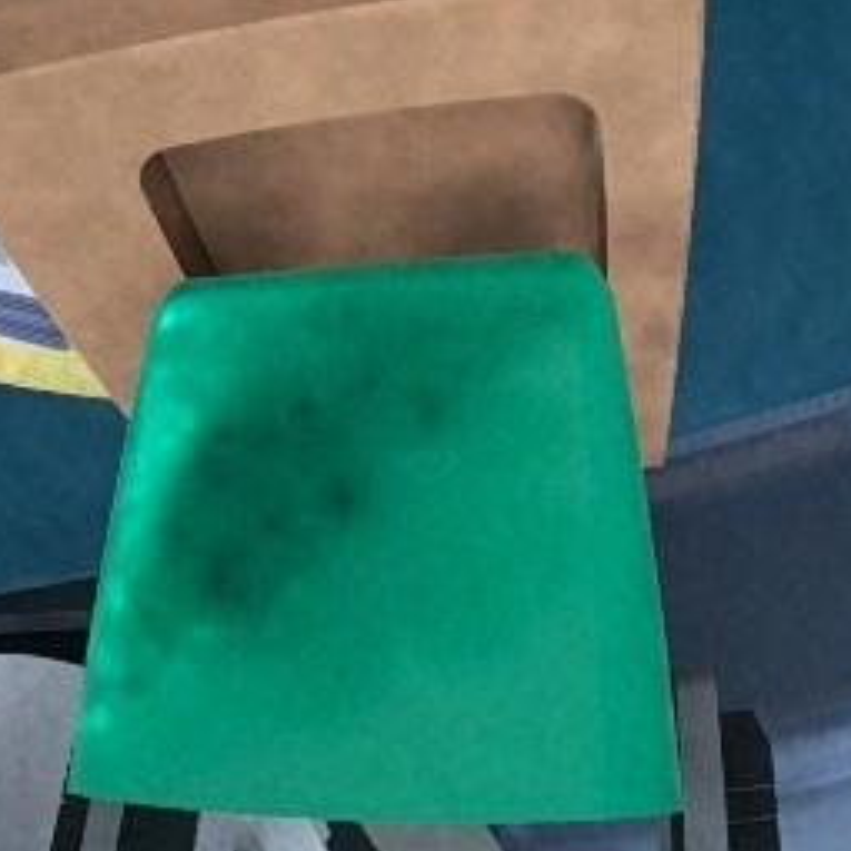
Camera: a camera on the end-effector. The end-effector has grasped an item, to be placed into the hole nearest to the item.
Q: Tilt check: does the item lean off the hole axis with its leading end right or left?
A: Right
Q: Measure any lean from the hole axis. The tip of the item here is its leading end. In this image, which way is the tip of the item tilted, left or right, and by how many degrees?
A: Right, 2 degrees
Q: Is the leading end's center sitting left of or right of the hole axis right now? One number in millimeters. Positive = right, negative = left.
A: 1.4
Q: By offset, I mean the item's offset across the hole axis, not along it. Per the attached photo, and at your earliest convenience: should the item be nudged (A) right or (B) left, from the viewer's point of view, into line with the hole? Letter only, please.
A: B
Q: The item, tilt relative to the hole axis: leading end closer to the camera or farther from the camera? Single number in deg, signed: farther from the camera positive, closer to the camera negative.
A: -9
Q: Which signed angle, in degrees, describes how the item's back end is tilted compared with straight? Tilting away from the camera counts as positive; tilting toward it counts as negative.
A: +9°
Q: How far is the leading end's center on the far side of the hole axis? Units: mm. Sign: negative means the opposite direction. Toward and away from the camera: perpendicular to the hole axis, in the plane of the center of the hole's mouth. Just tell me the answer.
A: 8.4
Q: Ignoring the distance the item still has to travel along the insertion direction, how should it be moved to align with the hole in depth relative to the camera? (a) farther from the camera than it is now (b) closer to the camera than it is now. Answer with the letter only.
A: b
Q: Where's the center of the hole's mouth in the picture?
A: [404, 304]
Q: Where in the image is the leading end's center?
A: [415, 372]
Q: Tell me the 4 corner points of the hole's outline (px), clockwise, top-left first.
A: [118, 152], [604, 83], [607, 411], [278, 443]
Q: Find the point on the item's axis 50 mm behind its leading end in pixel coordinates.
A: [410, 701]
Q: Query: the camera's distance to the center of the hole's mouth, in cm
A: 14.5 cm
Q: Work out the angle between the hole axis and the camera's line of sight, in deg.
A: 53°
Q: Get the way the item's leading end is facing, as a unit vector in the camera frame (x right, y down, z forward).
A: [0.01, -0.87, 0.49]
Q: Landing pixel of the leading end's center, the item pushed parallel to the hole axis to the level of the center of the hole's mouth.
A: [414, 336]
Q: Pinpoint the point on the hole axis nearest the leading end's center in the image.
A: [405, 340]
